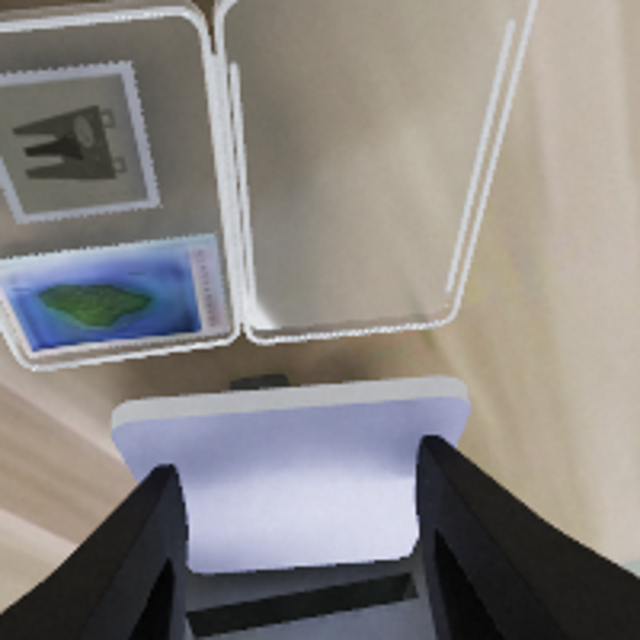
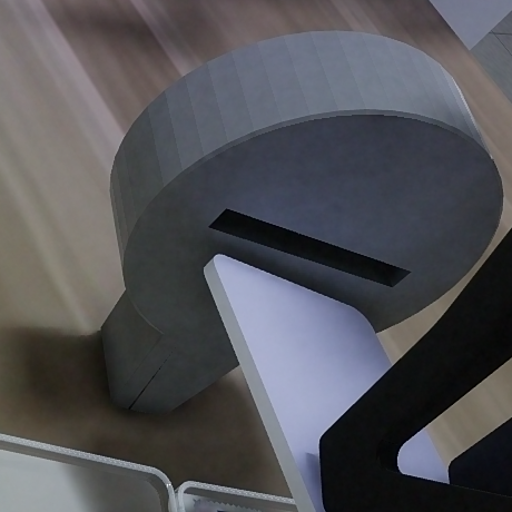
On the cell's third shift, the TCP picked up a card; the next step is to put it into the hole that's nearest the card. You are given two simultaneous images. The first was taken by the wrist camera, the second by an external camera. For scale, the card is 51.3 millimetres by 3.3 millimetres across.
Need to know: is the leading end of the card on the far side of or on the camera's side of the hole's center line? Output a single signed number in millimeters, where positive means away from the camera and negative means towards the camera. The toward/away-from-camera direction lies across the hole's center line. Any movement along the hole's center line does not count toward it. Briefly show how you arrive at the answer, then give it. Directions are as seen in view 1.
View 1: leading end at (300, 559), hole at (302, 605)
View 2: leading end at (286, 286), hole at (314, 250)
Let g be the gap along the axis, d the offset away from view 1's camera, and s the offset to the right in view 1
s ≈ -0.3 mm
In view 1 it looks 10.5 mm out along the axis: 0.35 g + 0.94 d = 10.5
In view 2 it looks 5.9 mm out along the axis: 0.81 g + 0.28 d - 0.51 s = 5.9
Solving: g = 3.7 mm, d = 9.8 mm
Final answer: 9.8
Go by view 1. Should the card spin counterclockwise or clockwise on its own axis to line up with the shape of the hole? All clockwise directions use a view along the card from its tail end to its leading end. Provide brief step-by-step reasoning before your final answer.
Across its leading end, its midline runs from (199, 567) to (401, 551)
Matched to the hole, that would run from (200, 578) to (399, 540)
So it's rolled about 6° clockwise
Final answer: Counterclockwise
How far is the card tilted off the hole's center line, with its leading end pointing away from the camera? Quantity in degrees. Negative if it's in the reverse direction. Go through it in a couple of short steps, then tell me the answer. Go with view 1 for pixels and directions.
Leading end at (300, 559)
50 mm back along its center line: (294, 474)
If it were straight, that would be at (300, 439)
The difference has a component of 33.1 px towards the camera
At about 4.81 px/mm, that's 33.1 / 4.81 = 6.9 mm
Its tail end leans asin(6.9 / 50) = 8° that way, so its leading end points away from the camera
Final answer: 8
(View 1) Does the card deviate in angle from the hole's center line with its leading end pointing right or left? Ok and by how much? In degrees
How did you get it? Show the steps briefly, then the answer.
Leading end at (300, 559)
50 mm back along its center line: (294, 474)
If it were straight, that would be at (300, 439)
The difference has a component of 5.6 px left
At about 5.74 px/mm, that's 5.6 / 5.74 = 1.0 mm
Its tail end leans asin(1.0 / 50) = 1° that way, so its leading end points right
Final answer: 1 degree right
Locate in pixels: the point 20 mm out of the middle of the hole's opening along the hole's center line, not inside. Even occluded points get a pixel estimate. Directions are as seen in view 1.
(302, 570)
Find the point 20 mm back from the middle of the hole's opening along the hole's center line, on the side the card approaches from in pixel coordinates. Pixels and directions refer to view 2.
(337, 324)
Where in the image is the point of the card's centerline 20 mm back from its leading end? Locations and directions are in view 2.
(318, 355)
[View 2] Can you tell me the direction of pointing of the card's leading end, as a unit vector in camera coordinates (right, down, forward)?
[-0.26, -0.67, 0.69]
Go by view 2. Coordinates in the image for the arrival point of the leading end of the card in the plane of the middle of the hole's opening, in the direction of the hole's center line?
(282, 273)
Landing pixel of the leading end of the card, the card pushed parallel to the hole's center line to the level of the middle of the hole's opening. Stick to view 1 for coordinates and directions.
(300, 565)
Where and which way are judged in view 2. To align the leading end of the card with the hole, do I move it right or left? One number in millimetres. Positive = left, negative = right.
-8.4
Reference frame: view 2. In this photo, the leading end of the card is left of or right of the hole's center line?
Left
